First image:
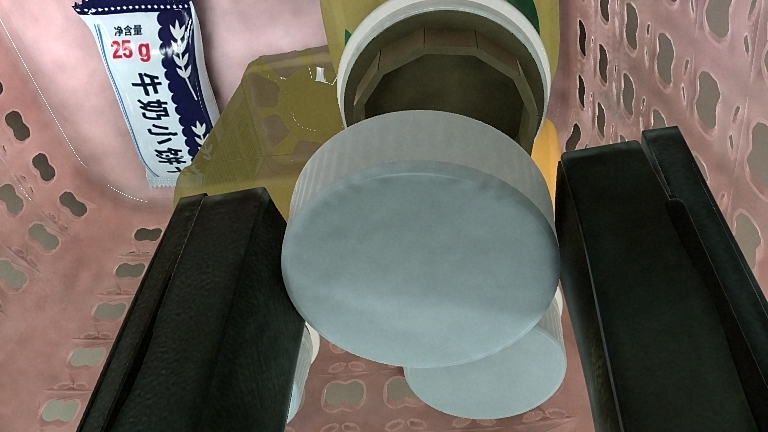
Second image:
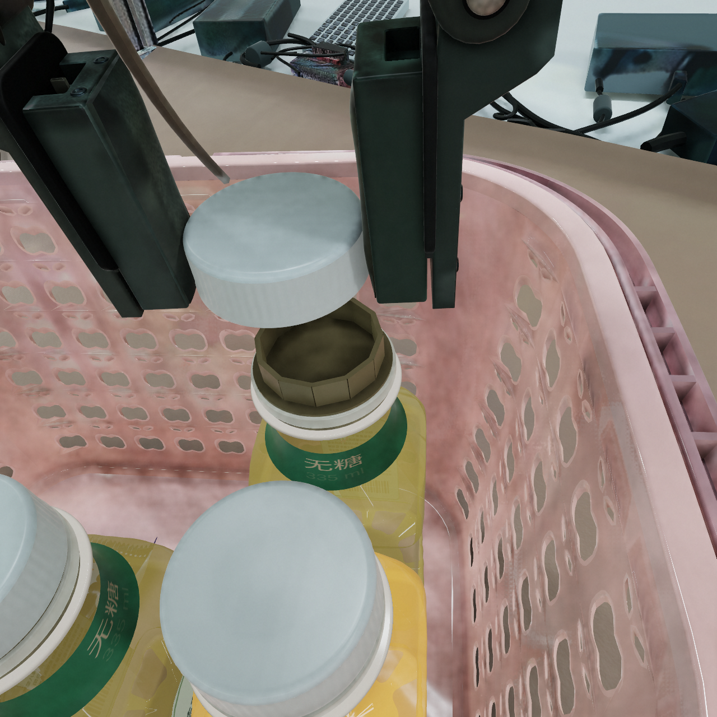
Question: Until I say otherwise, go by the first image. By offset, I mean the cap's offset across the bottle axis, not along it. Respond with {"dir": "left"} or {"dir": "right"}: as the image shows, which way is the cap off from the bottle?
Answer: {"dir": "left"}

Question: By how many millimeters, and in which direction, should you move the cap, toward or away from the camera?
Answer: 2.2 mm toward the camera

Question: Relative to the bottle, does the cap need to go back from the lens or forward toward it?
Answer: Forward toward the lens, 2.2 mm.

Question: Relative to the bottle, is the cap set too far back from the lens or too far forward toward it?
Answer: Too far back from the lens, 2.2 mm.
